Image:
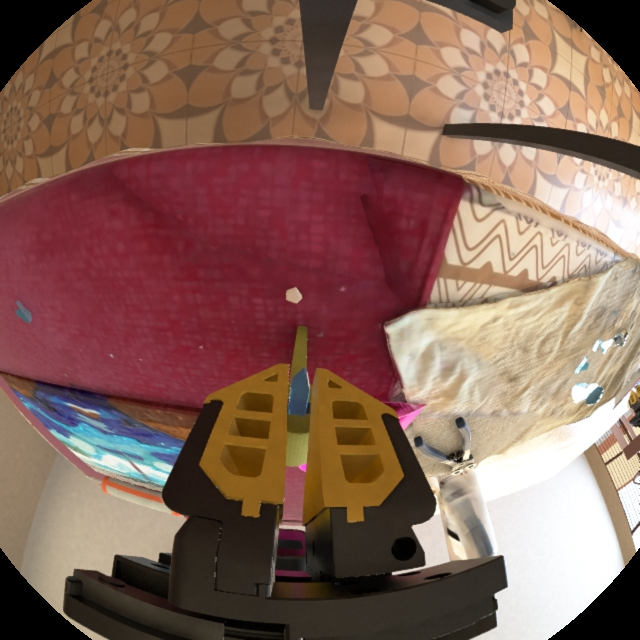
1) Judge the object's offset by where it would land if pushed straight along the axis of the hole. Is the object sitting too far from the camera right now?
No
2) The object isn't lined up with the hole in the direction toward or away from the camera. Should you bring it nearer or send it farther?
Farther
